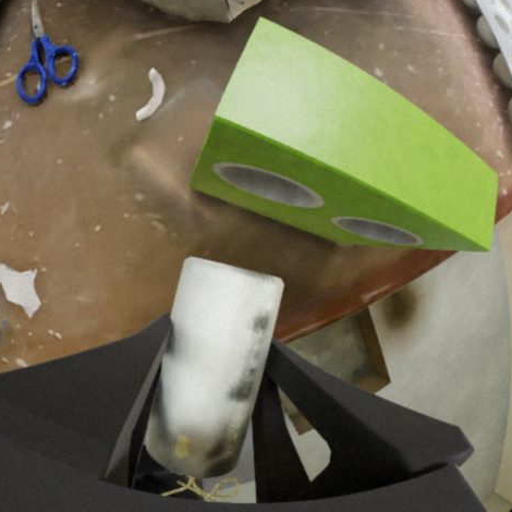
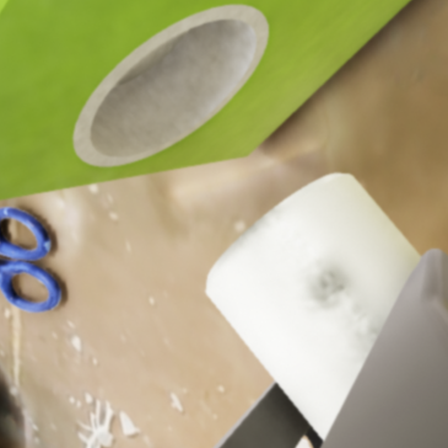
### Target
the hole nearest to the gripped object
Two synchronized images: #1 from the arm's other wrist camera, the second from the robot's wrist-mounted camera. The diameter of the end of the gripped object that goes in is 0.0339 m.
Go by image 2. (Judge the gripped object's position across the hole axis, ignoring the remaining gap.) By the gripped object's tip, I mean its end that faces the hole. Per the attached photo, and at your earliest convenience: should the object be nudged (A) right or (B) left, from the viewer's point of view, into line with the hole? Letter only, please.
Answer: A
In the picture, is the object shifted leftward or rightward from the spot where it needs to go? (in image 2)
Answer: It's shifted leftward.
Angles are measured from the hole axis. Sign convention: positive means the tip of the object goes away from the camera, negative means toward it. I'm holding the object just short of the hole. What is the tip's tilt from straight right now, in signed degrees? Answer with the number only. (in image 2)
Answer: 8
